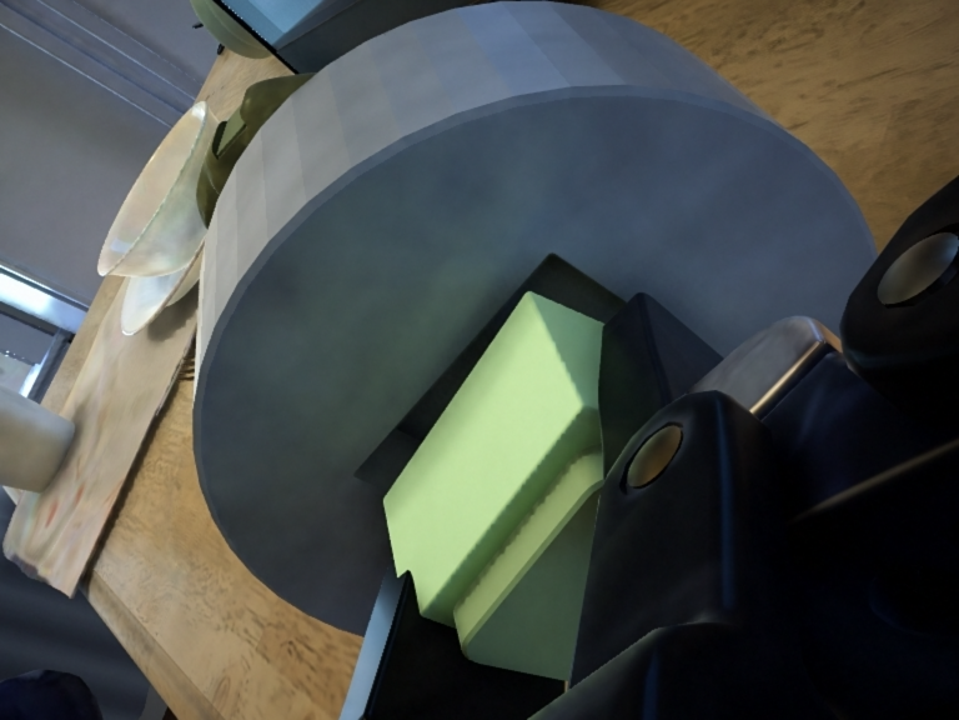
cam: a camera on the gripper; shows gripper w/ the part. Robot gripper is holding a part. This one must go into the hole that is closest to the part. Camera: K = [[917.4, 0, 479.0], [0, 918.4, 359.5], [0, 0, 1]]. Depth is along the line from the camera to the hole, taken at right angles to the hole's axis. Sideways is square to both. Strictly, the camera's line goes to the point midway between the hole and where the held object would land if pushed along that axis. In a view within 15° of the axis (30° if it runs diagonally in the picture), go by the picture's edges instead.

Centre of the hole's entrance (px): (558, 431)
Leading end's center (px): (562, 441)
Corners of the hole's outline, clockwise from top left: (551, 250), (755, 389), (563, 567), (351, 475)
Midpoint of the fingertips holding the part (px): (580, 472)
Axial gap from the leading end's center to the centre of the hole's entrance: 5.0 mm
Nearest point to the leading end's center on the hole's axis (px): (570, 458)
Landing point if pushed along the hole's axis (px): (550, 414)

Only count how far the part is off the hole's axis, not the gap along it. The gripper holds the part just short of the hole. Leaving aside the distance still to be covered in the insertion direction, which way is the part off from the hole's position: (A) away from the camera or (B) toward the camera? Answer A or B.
B

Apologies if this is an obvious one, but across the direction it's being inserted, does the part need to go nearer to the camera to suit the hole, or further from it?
further

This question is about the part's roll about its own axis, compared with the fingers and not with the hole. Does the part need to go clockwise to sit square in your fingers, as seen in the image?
Yes

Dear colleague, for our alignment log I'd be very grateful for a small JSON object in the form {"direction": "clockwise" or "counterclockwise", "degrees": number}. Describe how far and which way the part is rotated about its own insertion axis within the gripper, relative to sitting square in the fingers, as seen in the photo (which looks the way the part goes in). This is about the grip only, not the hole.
{"direction": "counterclockwise", "degrees": 8}

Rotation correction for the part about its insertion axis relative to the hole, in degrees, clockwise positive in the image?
+8
